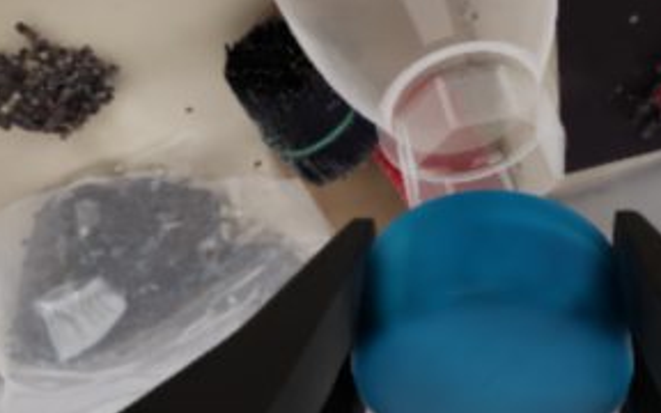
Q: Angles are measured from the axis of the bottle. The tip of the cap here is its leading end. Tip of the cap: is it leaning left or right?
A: Right.

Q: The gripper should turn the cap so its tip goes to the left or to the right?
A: So the tip goes to the left.

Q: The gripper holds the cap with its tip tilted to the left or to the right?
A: The tip is tilted to the right.

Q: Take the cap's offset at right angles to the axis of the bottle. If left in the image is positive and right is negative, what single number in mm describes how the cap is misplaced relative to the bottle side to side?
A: +4.1 mm

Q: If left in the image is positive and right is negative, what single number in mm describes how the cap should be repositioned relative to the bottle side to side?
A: -4.1 mm

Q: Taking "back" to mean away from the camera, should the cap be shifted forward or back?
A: back

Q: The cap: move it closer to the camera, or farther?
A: Farther

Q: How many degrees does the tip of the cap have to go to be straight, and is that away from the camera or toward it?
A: 8°, toward the camera

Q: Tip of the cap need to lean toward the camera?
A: Yes
